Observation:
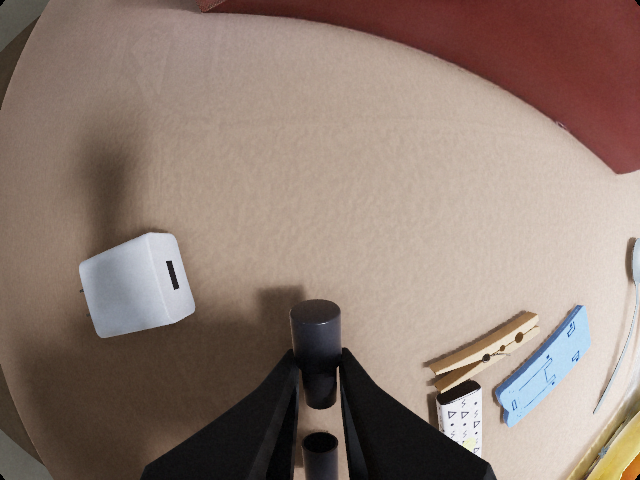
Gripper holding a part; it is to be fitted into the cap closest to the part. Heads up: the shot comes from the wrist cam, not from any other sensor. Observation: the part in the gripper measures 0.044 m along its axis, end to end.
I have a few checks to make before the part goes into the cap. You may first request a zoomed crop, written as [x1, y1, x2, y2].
[190, 230, 440, 480]
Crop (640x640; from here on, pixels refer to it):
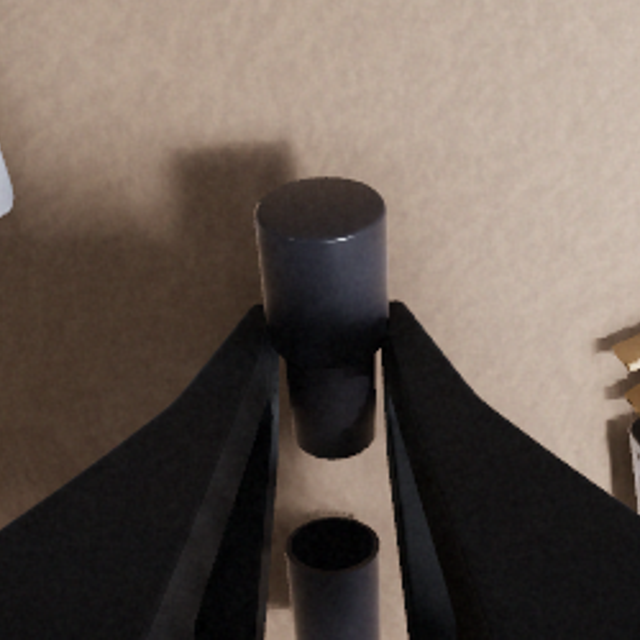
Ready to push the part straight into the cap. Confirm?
No. Swing the part's tail end 14 degrees further from the camera, pivoting on its leading end. Shift the part 1 mm to the left and 5 mm further from the camera. Then guide it straight in.
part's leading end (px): (334, 430)
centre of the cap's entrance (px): (332, 544)
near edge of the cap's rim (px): (333, 570)
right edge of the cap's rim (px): (374, 541)
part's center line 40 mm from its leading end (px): (321, 227)
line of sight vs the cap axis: 48 degrees
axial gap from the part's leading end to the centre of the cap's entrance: 30 mm
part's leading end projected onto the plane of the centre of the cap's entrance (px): (341, 558)
